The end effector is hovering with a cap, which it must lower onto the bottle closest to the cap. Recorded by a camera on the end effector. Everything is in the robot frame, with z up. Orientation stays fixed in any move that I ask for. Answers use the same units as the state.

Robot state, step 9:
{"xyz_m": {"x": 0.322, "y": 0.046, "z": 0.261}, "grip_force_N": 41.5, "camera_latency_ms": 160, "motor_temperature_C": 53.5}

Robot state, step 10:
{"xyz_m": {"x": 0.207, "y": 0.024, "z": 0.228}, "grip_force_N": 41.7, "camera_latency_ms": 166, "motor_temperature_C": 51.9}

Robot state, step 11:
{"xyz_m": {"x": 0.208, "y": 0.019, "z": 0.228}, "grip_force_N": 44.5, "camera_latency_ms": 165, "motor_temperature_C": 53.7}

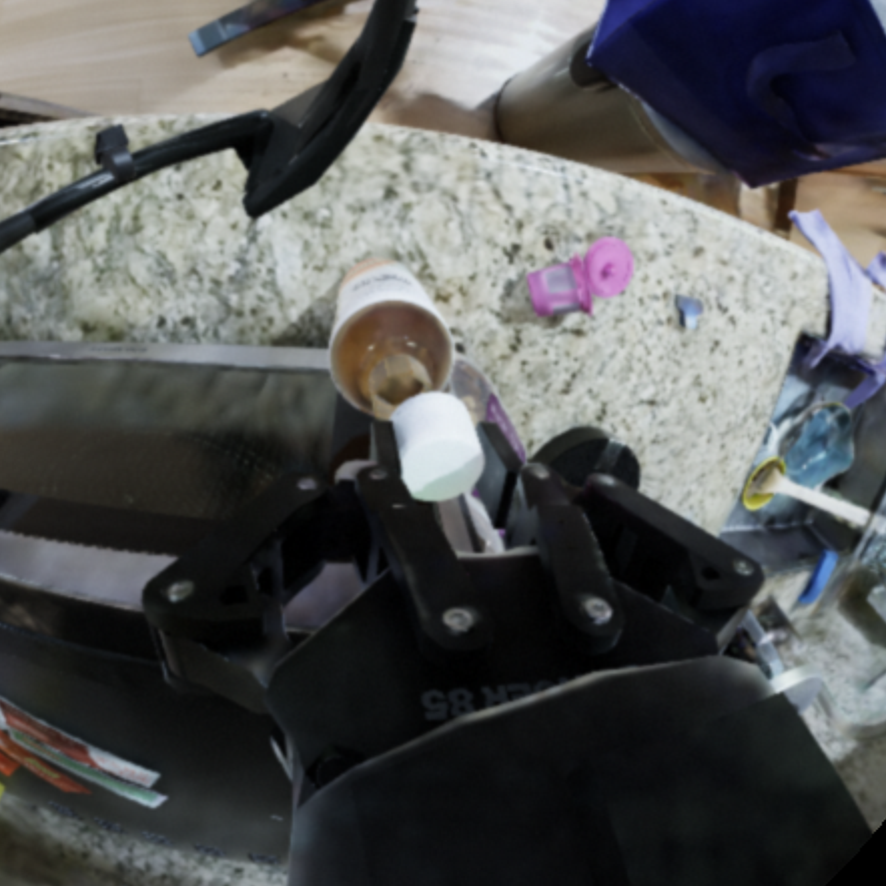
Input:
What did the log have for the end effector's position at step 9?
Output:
{"x": 0.322, "y": 0.046, "z": 0.261}
